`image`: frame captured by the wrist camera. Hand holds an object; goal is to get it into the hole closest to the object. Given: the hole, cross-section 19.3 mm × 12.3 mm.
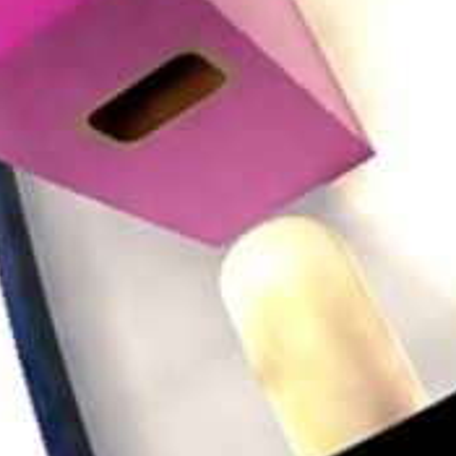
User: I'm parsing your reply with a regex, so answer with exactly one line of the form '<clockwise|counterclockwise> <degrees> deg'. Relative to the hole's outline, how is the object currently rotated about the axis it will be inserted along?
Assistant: clockwise 5 deg

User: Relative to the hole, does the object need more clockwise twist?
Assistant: No.

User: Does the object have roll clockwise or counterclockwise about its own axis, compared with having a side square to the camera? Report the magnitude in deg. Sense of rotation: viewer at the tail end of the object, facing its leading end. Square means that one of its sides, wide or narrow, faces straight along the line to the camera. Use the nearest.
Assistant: 13° counterclockwise

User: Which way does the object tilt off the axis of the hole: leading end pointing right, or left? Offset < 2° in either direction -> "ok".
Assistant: ok

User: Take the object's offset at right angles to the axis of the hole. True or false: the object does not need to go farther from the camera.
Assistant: True

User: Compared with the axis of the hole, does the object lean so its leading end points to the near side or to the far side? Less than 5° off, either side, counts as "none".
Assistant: none
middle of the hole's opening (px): [157, 100]
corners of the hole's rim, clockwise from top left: [78, 121], [190, 46], [232, 80], [128, 147]
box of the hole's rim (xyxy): [78, 46, 232, 147]
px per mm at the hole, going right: 7.1
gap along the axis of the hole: 22.9 mm
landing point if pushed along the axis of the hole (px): [208, 94]
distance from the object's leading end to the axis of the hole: 8.0 mm
